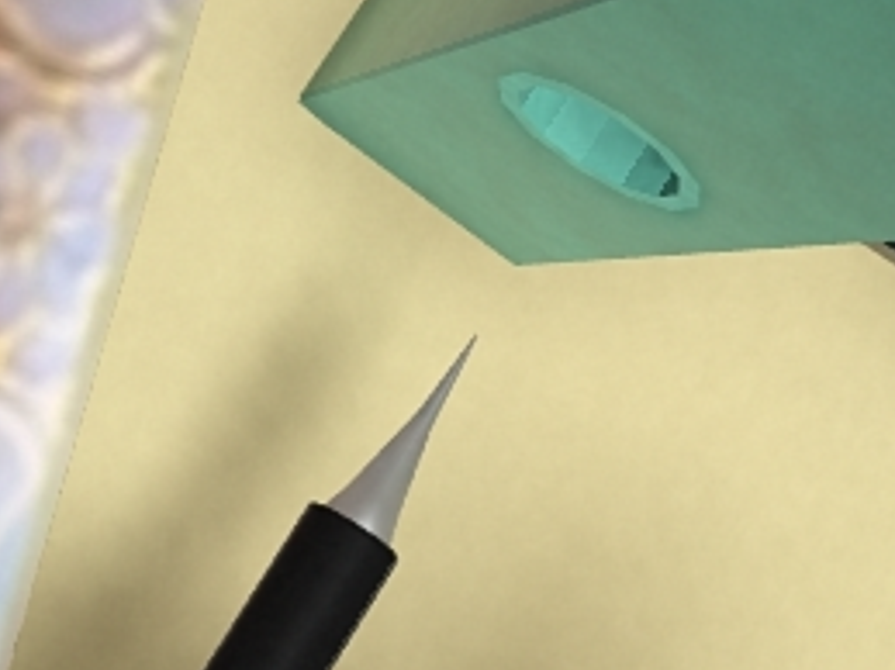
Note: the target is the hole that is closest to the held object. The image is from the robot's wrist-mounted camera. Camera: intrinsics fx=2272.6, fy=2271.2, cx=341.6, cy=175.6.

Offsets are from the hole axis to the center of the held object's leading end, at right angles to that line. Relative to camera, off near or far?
Near

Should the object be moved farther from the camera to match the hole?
Yes

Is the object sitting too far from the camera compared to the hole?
No
